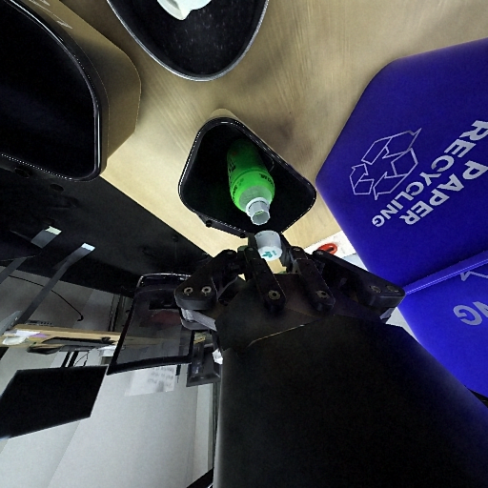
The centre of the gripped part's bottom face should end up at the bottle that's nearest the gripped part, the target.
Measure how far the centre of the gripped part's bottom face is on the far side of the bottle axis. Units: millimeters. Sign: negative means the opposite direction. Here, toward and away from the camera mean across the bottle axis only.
+5

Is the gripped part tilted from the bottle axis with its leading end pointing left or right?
Right

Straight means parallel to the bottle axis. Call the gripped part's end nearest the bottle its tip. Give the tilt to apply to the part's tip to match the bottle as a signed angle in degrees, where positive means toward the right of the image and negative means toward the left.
-6°

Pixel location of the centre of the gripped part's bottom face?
(266, 238)

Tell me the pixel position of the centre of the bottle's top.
(260, 217)

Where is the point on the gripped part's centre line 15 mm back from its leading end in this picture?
(267, 249)

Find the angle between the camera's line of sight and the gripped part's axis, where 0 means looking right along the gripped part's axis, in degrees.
52°

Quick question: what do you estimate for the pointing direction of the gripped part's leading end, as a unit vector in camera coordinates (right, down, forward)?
[-0.02, -0.80, 0.60]

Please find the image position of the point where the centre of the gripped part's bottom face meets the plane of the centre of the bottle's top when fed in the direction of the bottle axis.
(260, 220)
